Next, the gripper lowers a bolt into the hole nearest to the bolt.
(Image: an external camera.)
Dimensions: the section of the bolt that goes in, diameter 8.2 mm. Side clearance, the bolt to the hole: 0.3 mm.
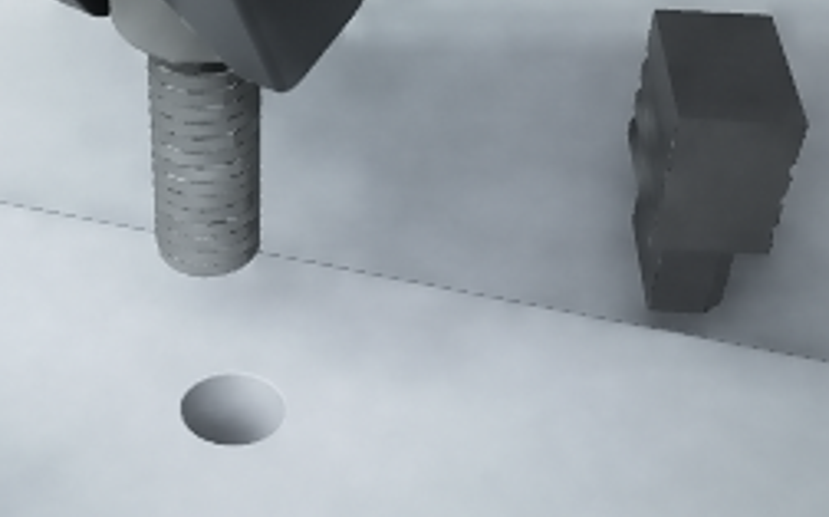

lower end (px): (208, 243)
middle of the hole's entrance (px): (233, 407)
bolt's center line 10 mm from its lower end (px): (205, 138)
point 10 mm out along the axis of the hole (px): (234, 320)
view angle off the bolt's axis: 51 degrees
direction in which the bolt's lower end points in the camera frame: [0.00, 0.73, 0.68]
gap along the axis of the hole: 19.2 mm
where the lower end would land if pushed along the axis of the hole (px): (208, 419)
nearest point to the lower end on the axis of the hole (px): (235, 232)
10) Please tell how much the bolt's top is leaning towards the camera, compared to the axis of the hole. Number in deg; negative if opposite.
1
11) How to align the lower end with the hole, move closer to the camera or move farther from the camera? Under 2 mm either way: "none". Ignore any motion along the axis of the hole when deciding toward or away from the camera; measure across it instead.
none
